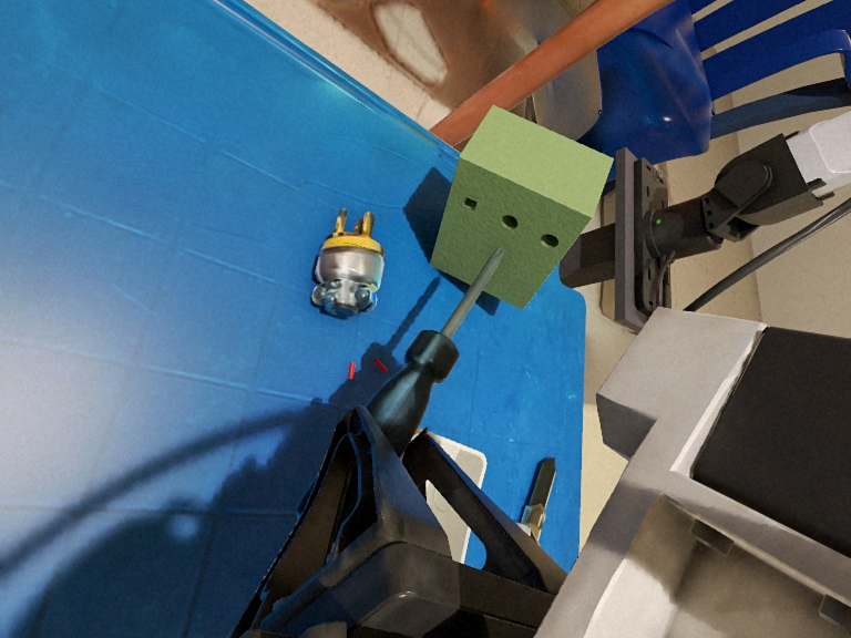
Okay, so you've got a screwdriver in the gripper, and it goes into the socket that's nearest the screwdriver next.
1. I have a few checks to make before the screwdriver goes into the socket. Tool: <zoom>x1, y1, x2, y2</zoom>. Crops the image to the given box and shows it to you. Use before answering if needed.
<zoom>450, 190, 570, 310</zoom>
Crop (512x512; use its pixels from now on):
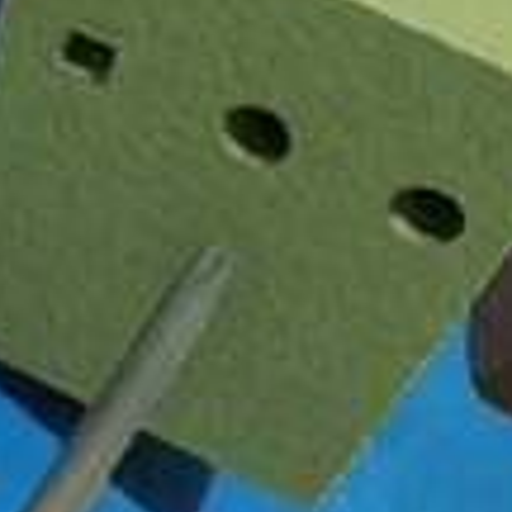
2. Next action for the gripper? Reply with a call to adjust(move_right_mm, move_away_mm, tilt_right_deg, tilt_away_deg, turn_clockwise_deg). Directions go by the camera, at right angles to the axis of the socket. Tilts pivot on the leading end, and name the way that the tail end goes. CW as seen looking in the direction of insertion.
adjust(-3.0, -2.3, 5, 1, 0)
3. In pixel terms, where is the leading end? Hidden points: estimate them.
(226, 244)
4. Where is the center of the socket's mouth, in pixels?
(254, 136)
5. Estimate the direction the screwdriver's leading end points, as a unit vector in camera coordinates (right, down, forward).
[0.50, -0.72, 0.48]
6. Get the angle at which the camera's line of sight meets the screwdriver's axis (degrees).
47.7°
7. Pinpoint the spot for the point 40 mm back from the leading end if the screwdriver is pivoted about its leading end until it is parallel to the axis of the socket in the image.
(109, 483)
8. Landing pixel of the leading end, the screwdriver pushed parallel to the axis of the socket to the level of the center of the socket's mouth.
(269, 157)
